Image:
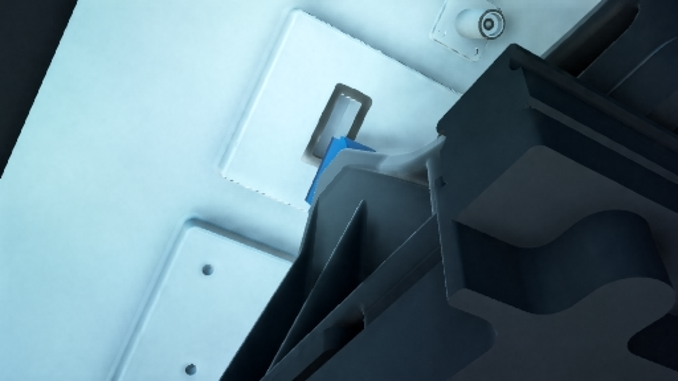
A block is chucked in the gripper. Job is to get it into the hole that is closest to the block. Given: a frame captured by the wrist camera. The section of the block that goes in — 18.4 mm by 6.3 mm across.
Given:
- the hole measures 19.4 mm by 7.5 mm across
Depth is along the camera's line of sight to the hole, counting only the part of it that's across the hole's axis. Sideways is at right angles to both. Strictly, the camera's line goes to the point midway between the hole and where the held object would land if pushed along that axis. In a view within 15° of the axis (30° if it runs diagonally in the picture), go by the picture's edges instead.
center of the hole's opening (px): (337, 129)
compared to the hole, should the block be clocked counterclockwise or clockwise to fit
clockwise
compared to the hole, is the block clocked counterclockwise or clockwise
counterclockwise
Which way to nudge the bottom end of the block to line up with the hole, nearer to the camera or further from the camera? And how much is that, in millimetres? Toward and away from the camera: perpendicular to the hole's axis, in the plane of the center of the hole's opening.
further, 1.3 mm
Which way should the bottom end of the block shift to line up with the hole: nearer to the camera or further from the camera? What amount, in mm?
further, 1.3 mm
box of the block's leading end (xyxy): [304, 136, 353, 208]
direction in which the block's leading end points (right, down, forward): [-0.30, -0.23, 0.93]
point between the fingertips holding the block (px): (352, 170)
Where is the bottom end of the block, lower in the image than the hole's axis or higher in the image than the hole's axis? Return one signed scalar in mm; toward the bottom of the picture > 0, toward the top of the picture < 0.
+11.4
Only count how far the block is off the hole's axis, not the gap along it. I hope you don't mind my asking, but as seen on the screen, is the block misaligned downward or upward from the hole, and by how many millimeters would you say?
Downward, 11.4 mm
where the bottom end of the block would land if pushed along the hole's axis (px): (313, 161)
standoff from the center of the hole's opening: 15.0 mm
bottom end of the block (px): (328, 172)
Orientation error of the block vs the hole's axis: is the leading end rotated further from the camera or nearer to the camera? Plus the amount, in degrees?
0°
